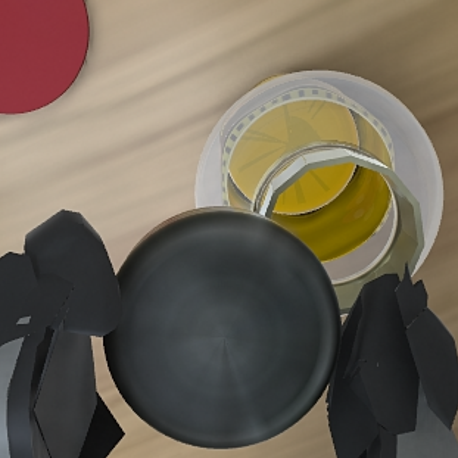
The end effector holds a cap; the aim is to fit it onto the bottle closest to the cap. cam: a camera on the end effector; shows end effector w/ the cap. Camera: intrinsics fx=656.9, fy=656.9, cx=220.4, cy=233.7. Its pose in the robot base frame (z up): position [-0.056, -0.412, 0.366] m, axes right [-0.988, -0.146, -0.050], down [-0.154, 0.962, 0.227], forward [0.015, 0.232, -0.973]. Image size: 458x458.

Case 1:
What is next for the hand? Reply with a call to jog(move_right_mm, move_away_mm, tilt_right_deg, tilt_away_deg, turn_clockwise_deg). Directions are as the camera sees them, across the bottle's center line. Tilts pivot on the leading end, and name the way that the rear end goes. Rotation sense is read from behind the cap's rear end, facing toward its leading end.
jog(26.9, -6.5, -7, 7, 0)
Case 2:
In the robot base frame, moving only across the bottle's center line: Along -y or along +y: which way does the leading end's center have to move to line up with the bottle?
-y
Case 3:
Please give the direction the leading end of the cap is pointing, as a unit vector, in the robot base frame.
[0.07, 0.15, -0.99]
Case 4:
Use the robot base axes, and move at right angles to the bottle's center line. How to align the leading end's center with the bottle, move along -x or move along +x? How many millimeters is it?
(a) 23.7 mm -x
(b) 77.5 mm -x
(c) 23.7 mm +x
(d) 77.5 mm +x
a
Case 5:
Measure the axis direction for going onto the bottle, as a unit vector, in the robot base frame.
[0.00, 0.00, -1.00]
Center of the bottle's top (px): x=341, y=238
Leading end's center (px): x=218, y=312
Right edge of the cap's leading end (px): x=323, y=295
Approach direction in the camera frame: [0.05, -0.23, 0.97]
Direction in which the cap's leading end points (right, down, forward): [-0.05, -0.09, 1.00]
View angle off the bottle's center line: 15°
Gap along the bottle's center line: 18.3 mm
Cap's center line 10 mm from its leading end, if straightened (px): x=215, y=331
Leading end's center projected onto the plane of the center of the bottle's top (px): x=223, y=284
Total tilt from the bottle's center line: 10°
